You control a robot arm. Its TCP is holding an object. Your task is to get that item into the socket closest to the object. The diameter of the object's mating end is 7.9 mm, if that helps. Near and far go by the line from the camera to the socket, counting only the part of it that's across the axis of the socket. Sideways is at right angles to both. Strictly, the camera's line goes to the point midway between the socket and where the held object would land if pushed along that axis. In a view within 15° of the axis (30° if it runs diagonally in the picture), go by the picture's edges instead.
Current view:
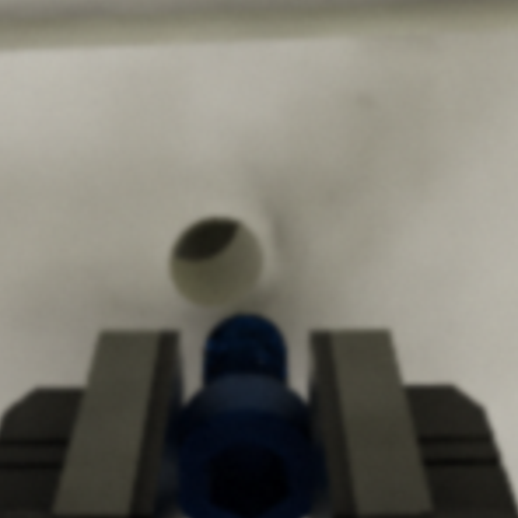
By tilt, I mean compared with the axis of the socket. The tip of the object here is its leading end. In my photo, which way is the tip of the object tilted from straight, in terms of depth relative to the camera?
Away from the camera

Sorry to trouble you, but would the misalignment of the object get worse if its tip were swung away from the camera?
Yes
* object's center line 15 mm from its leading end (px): (245, 414)

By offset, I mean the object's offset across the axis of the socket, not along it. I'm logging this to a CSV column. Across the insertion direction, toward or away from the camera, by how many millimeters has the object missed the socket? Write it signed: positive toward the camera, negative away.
-8

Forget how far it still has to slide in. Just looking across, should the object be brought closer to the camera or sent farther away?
closer

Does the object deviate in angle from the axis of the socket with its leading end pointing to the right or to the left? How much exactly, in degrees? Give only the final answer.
8.9 deg right

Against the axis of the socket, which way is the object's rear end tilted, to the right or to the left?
left
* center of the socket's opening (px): (216, 262)
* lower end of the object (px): (245, 350)
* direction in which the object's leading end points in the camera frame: [-0.05, -0.27, 0.96]
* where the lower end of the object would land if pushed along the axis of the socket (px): (238, 335)
